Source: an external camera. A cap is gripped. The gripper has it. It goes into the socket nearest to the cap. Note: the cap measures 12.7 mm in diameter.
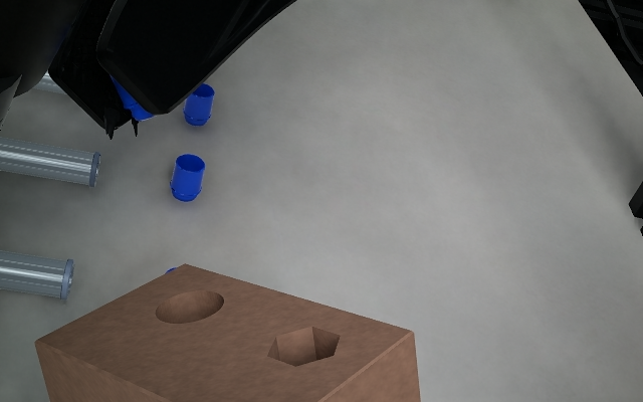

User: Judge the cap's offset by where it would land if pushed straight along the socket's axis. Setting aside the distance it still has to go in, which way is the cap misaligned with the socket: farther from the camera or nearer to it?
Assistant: Farther

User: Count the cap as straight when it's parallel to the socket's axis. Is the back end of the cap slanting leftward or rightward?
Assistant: It slants leftward.

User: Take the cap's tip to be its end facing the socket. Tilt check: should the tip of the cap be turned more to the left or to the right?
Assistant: left

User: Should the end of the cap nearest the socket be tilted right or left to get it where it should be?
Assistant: left

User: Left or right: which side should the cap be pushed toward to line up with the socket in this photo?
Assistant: left

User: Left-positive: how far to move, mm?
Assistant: 0.9 mm

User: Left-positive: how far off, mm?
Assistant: -0.9 mm

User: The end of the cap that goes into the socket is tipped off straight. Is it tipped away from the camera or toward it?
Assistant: toward

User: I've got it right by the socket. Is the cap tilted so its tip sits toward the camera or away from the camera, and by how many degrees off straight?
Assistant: Tip toward the camera, 4°
